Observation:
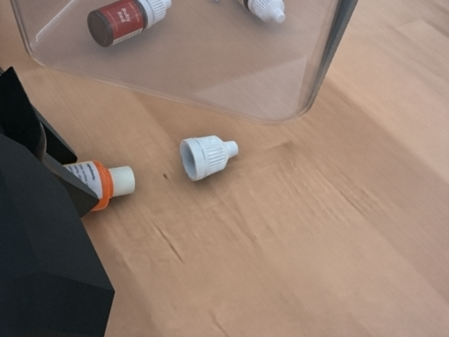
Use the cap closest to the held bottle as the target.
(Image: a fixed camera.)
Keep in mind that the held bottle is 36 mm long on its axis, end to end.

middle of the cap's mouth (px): [188, 160]
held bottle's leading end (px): [129, 179]
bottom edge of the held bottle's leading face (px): [131, 193]
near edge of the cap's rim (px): [193, 159]
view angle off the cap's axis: 72°
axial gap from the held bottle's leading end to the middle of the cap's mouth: 24 mm
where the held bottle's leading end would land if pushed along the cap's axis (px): [186, 163]
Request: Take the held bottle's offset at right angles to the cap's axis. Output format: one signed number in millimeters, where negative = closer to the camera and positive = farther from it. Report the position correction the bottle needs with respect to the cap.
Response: -3
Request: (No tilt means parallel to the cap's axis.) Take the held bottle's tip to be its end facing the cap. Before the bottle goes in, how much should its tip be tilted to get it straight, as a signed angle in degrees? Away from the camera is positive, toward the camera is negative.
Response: -9°
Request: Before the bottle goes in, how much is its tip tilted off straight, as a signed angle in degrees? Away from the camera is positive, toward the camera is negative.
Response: +9°
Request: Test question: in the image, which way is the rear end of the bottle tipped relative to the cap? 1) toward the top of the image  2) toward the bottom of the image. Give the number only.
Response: 1
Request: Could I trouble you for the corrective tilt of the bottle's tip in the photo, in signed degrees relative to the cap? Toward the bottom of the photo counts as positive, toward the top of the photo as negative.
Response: -6°
